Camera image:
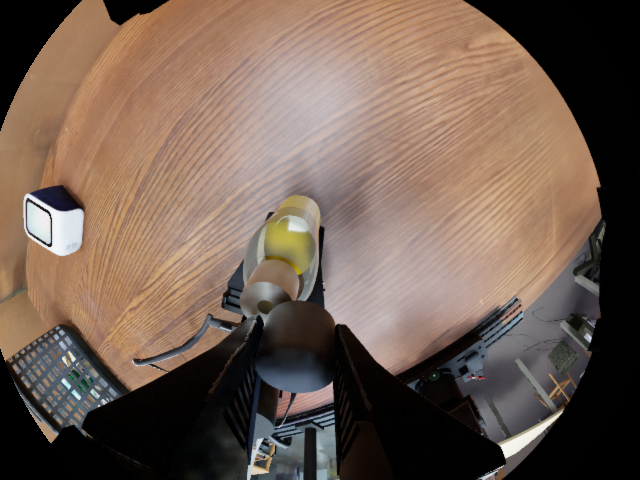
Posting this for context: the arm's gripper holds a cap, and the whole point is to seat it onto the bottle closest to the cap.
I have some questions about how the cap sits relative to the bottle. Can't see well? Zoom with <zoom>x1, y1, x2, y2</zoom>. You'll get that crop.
<zoom>170, 220, 400, 450</zoom>
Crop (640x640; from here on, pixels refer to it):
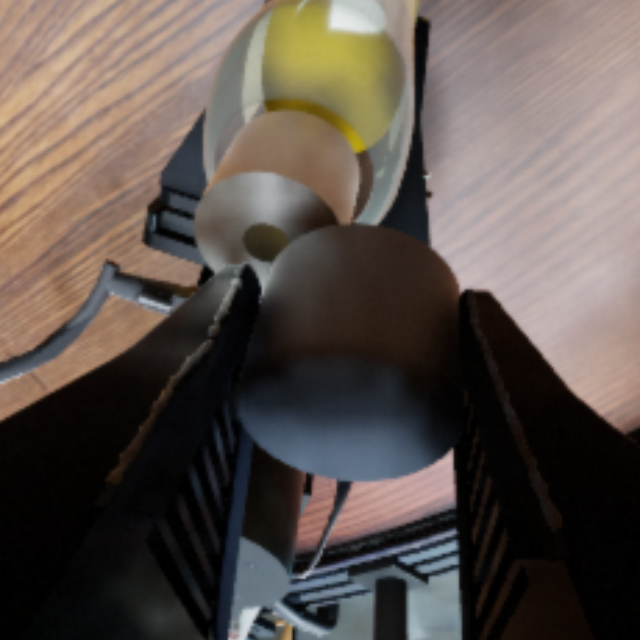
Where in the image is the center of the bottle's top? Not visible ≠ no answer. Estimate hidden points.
(266, 243)
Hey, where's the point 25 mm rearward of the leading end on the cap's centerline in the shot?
(348, 420)
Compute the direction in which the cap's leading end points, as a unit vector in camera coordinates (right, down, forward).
[0.01, -0.35, 0.94]
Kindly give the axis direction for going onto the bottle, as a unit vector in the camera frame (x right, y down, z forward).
[0.01, -0.31, 0.95]
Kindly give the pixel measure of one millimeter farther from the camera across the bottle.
4.7
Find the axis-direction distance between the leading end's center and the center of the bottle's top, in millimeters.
4.4 mm
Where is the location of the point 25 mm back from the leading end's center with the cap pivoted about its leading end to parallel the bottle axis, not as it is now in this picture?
(349, 415)
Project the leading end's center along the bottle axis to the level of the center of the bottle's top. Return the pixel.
(365, 285)
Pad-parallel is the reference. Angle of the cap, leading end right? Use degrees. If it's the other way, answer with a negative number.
-0.3
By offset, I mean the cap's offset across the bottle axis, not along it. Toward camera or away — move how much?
3.7 mm toward the camera.
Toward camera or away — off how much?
3.7 mm away from the camera.
